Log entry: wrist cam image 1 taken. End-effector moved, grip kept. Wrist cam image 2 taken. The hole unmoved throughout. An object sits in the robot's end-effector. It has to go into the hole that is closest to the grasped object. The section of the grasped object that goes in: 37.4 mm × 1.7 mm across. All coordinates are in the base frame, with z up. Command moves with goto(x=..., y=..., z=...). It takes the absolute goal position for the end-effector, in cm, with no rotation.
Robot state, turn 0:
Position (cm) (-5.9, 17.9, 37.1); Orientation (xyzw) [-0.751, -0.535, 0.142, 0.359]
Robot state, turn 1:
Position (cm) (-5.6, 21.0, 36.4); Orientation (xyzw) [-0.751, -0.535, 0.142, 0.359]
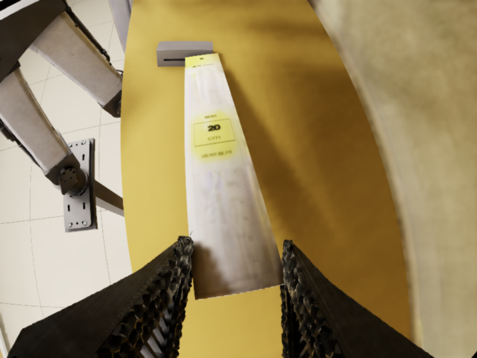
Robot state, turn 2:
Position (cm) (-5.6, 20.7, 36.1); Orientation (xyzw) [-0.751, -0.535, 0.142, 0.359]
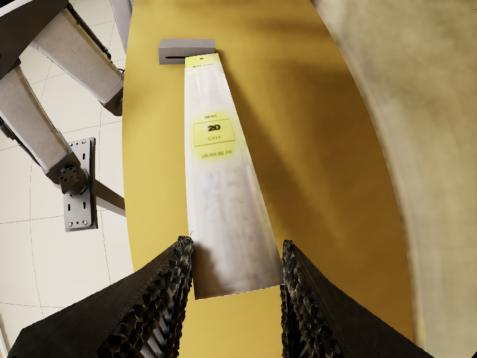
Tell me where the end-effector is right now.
(-5.6, 20.7, 36.1)
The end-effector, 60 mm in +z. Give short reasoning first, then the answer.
Now at (-5.6, 20.7, 36.1)
Move by (0.0, 0.0, 6.0)
x: -5.6 + 0.0 = -5.6
y: 20.7 + 0.0 = 20.7
z: 36.1 + 6.0 = 42.1
Answer: goto(x=-5.6, y=20.7, z=42.1)
